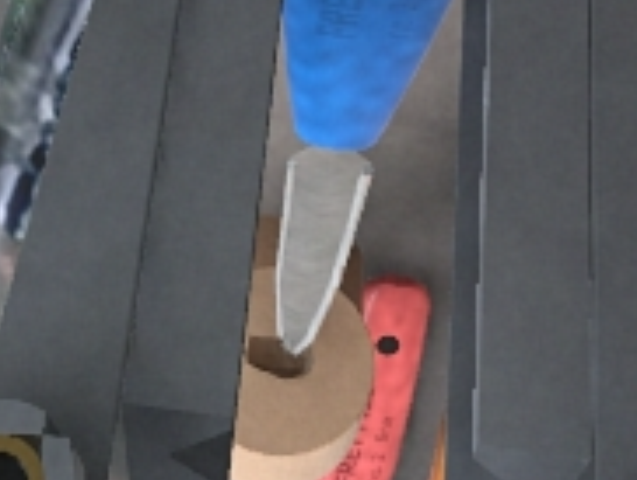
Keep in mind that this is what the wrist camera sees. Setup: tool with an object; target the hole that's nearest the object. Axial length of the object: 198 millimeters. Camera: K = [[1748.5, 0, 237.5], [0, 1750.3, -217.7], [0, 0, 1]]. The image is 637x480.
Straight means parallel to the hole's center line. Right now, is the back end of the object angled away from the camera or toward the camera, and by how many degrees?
Toward the camera, 5 degrees

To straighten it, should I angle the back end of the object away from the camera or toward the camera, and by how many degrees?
Away from the camera, 5 degrees

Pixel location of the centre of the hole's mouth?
(279, 358)

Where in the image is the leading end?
(293, 351)

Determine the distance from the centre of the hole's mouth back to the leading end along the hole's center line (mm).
4.8

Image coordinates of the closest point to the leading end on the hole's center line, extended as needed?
(281, 349)
